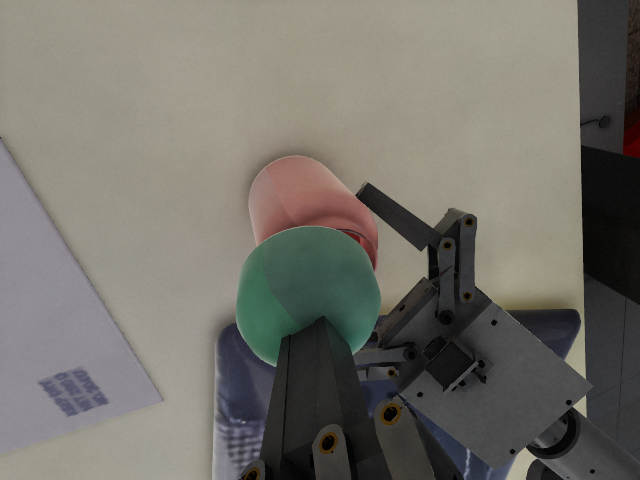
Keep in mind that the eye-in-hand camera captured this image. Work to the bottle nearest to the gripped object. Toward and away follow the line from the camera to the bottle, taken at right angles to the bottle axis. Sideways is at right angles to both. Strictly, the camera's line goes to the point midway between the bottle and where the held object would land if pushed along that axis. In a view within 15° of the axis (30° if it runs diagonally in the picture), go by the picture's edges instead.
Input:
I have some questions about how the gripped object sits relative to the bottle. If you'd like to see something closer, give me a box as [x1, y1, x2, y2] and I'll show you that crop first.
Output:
[170, 180, 450, 460]
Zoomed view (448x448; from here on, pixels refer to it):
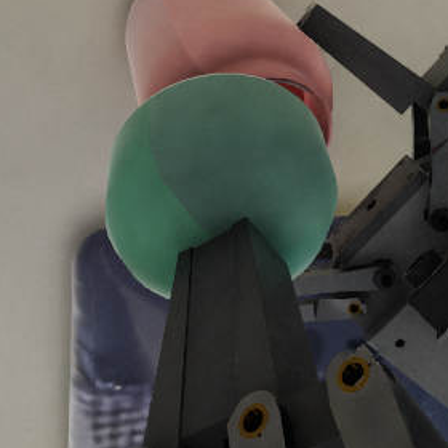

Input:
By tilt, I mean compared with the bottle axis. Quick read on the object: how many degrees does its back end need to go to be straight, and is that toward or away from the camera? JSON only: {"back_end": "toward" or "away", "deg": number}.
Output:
{"back_end": "toward", "deg": 2}

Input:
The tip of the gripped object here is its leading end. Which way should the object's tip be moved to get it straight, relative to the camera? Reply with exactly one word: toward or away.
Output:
away

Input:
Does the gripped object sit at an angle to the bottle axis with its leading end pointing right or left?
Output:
Right
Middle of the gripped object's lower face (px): [217, 162]
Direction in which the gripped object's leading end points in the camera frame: [-0.11, -0.52, 0.85]
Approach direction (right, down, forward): [-0.24, -0.43, 0.87]
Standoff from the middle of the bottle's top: 6.2 mm
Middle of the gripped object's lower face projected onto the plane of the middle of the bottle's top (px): [213, 153]
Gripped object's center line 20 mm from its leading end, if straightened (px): [230, 196]
